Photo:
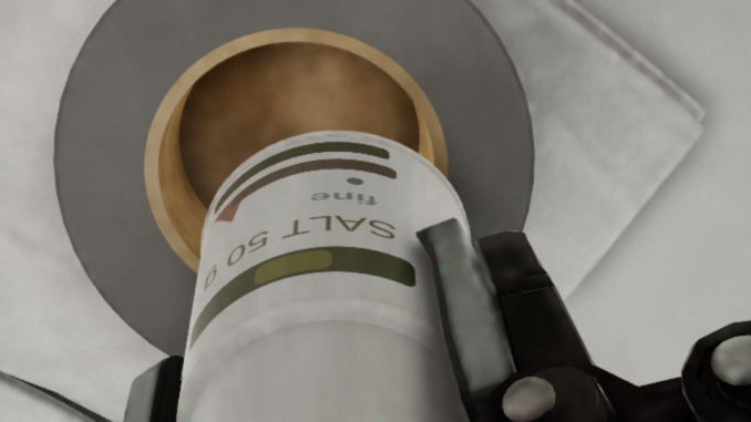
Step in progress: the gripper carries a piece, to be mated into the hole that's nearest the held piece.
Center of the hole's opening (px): [297, 172]
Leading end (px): [336, 247]
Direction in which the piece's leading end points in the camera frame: [-0.04, -0.40, 0.92]
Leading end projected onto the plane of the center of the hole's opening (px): [335, 221]
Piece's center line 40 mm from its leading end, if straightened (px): [342, 343]

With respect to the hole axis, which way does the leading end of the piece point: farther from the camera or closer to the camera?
Closer

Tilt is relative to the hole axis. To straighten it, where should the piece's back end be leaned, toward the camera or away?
It should be leaned toward the camera.

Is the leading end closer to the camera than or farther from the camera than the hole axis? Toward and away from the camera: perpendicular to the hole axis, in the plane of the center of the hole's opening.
Farther
